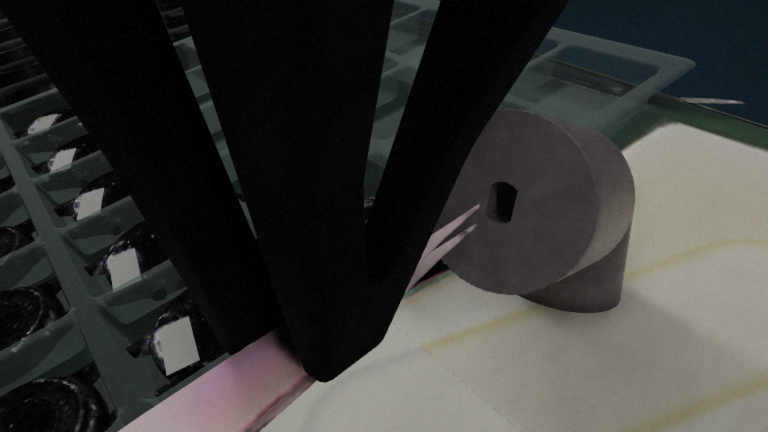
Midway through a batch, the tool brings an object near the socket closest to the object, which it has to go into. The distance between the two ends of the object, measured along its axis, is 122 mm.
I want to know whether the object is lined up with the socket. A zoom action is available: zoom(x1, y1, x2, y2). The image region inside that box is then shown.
zoom(420, 160, 540, 280)
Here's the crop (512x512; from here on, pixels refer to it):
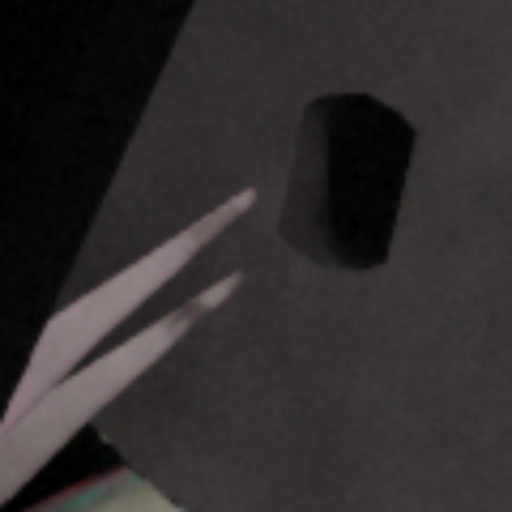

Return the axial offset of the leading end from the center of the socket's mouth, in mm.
0.9 mm

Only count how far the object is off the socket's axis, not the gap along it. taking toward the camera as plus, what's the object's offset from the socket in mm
-6.1 mm

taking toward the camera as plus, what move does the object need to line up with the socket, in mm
+6.1 mm

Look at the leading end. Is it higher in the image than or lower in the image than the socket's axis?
lower

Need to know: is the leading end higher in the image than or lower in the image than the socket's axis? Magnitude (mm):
lower, 2.3 mm

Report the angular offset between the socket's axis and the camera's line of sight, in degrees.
23°

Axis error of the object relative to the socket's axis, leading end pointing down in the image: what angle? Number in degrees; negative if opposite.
-14

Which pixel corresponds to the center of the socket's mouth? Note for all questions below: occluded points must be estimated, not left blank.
(345,181)

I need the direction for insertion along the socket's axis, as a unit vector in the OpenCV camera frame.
[0.56, -0.06, 0.82]

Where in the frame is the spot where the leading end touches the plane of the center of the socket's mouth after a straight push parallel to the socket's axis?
(251,236)

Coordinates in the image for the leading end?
(244,237)
